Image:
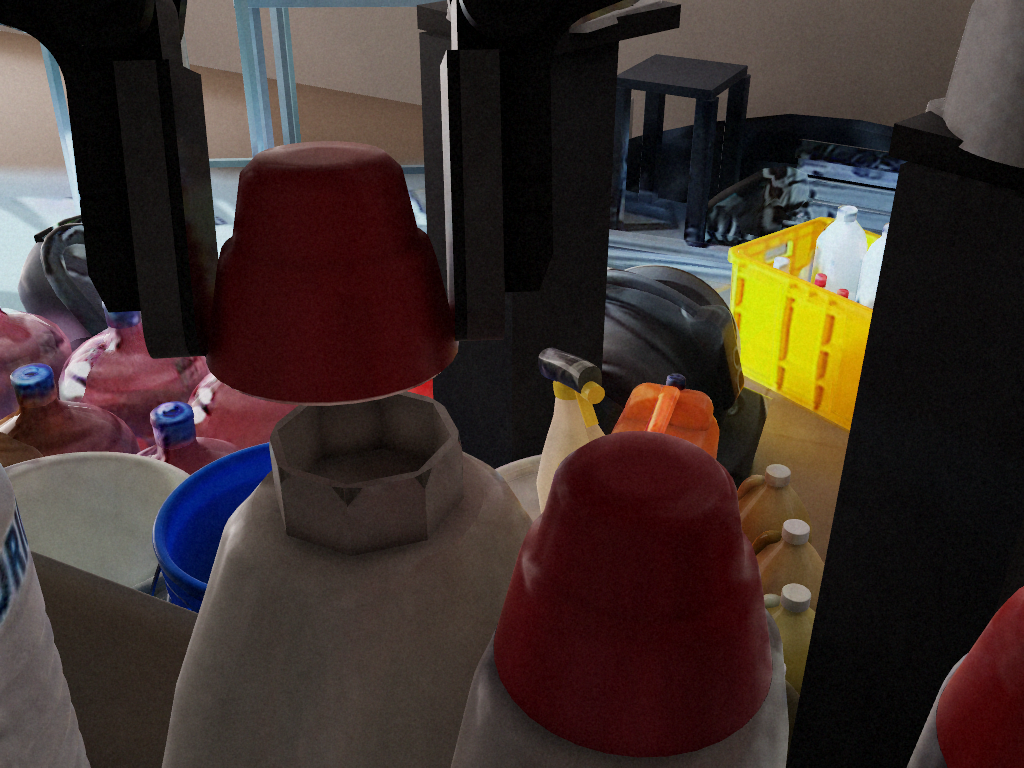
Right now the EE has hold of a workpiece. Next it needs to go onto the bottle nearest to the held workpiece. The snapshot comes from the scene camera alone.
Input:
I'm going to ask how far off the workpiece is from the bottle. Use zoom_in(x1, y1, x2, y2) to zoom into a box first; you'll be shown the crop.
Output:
zoom_in(160, 160, 620, 620)
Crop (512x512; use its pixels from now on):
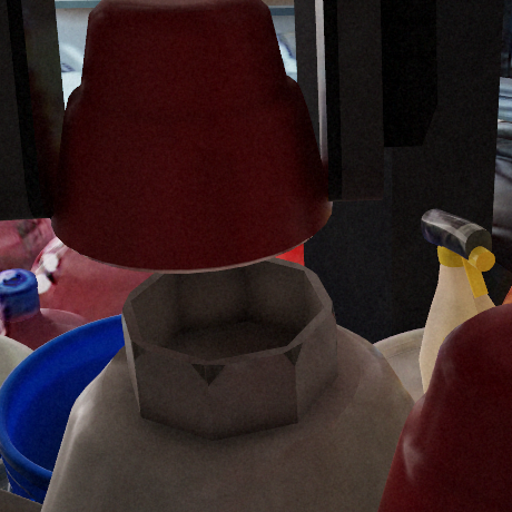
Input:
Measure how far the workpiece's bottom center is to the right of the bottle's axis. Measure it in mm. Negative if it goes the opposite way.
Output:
-3
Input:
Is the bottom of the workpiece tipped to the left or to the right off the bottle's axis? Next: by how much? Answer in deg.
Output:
Left, 0.8°
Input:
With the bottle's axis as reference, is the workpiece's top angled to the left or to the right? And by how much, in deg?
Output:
Right, 0.8°
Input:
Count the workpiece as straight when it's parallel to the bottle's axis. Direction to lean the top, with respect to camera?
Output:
Toward the camera.
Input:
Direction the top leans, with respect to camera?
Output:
Away from the camera.
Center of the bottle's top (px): [227, 304]
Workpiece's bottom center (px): [194, 215]
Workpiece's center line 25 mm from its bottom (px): [180, 21]
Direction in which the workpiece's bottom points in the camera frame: [0.00, 0.90, 0.43]
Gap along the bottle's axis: 13 mm
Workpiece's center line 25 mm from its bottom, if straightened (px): [177, 27]
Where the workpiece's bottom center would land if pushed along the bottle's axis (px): [202, 304]
